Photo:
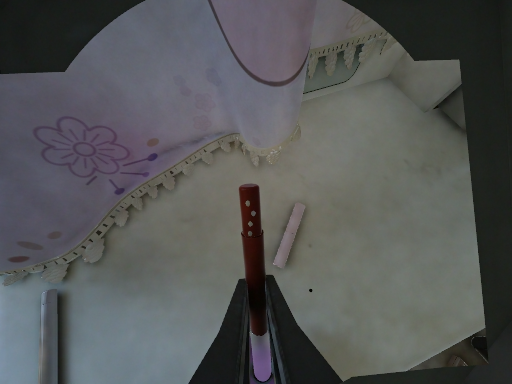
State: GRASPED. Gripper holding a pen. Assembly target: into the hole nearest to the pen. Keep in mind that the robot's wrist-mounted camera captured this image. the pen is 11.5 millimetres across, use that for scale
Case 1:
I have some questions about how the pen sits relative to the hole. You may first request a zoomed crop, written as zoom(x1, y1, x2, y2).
zoom(230, 274, 340, 384)
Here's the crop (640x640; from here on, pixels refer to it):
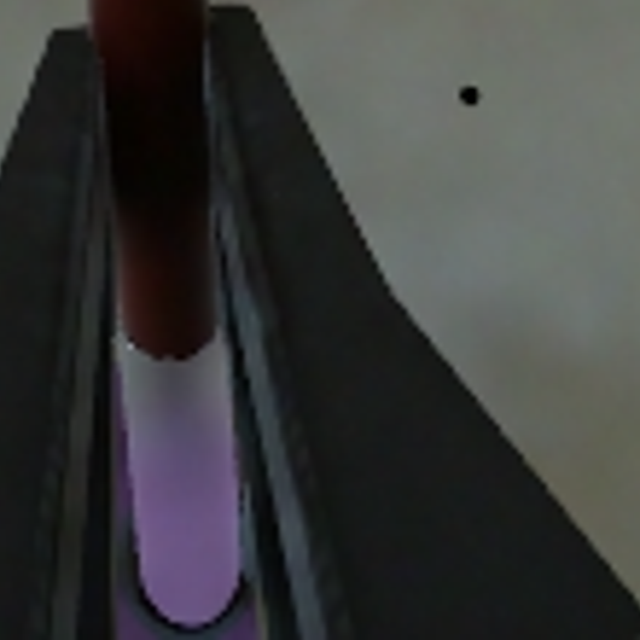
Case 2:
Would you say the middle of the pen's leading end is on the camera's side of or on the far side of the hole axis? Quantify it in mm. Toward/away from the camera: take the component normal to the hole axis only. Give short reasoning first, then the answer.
Leading end at (190, 560), hole at (188, 552)
Gap along the axis ≈ 3.4 mm
Pushed straight in, it lands at (192, 583)
Its miss has a component of 31.9 px towards the camera
Scale that way ≈ 10.42 px/mm
Offset = 31.9 / 10.42 = 3.1 mm
Answer: camera's side, 3.1 mm
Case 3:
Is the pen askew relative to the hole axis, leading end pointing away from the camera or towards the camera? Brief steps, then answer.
Leading end at (190, 560)
50 mm back along its center line: (165, 237)
If it were straight, that would be at (156, 192)
The difference has a component of 43.1 px towards the camera
At about 8.43 px/mm, that's 43.1 / 8.43 = 5.1 mm
Its back end leans asin(5.1 / 50) = 6° that way, so its leading end points away from the camera
Answer: away
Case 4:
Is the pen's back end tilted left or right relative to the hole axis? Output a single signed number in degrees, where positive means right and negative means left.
1
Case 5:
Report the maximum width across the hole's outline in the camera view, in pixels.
153 px
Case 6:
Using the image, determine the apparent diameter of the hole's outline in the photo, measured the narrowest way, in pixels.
124 px
